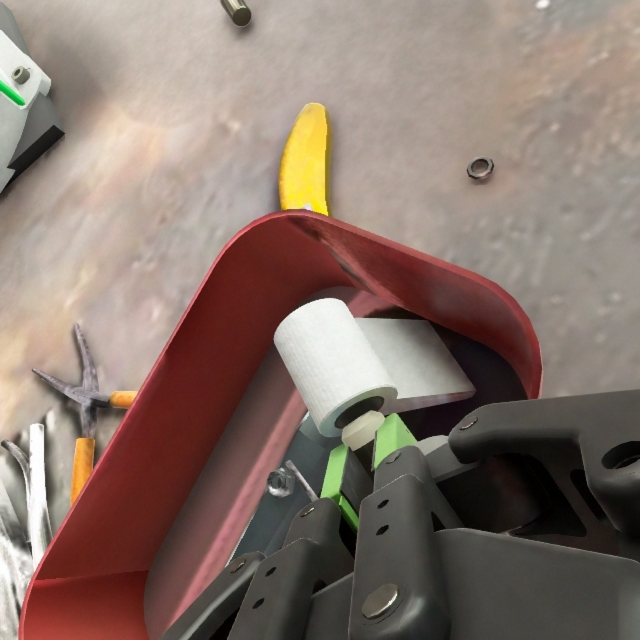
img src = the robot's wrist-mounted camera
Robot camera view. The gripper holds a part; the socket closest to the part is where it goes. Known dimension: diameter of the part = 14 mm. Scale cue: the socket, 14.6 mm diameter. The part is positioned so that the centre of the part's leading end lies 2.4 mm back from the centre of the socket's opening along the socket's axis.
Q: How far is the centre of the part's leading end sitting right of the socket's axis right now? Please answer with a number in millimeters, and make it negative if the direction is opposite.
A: -1.6
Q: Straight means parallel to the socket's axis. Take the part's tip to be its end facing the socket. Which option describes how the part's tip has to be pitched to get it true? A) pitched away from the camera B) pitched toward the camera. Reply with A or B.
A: A
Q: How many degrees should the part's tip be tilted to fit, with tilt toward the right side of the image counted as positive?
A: 4°
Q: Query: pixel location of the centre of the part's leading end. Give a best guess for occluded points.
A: [357, 419]
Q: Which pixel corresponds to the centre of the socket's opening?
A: [359, 412]
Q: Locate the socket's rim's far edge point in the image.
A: [363, 420]
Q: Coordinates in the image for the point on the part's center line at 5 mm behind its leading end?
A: [366, 434]
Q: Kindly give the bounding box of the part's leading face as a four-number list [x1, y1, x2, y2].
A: [339, 407, 375, 431]
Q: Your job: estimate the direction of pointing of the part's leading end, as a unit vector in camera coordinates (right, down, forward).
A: [-0.54, -0.83, 0.13]
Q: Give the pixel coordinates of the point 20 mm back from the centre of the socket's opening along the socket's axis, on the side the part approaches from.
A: [392, 471]
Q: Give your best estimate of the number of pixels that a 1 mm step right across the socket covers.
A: 3.3
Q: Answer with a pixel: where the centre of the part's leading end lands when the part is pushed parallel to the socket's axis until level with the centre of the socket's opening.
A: [353, 412]
